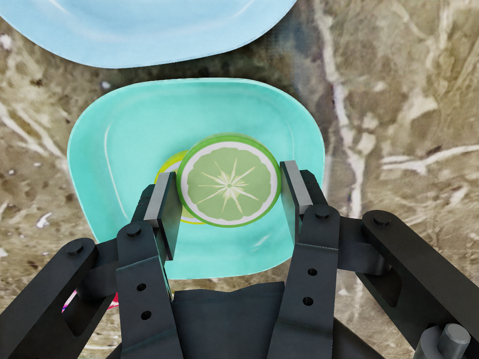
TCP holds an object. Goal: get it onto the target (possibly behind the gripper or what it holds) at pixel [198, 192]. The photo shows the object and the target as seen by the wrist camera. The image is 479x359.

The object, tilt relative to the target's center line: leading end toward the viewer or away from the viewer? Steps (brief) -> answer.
Leading end at (229,177)
10 mm back along its center line: (229,188)
If it were straight, that would be at (229,189)
The difference has a component of 1.5 px toward the viewer
At about 1.73 px/mm, that's 1.5 / 1.73 = 0.9 mm
Its back end leans asin(0.9 / 10) = 5° that way, so its leading end points away from the viewer
Answer: away
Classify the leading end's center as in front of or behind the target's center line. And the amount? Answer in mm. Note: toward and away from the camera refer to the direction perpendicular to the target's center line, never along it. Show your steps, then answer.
Leading end at (229,177), target at (198,192)
Gap along the axis ≈ 20.8 mm
Pushed straight on, it lands at (227,156)
Its miss has a component of 36.5 px toward the viewer
Scale that way ≈ 1.46 px/mm
Offset = 36.5 / 1.46 = 25.0 mm
Answer: in front, 25.0 mm
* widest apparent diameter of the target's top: 88 px
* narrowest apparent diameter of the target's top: 69 px
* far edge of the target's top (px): (198,225)
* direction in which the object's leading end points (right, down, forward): [-0.05, -0.49, 0.87]
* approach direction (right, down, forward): [-0.06, -0.56, 0.82]
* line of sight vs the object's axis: 29°
